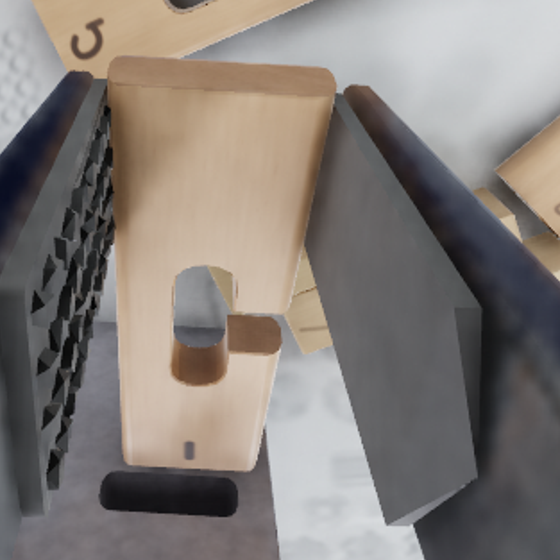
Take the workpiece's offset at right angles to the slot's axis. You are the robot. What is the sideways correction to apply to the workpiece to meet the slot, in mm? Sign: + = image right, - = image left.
-4.0 mm

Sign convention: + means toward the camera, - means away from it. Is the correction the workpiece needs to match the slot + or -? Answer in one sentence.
The correction is +.

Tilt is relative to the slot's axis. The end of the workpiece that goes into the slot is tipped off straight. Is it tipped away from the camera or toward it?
away
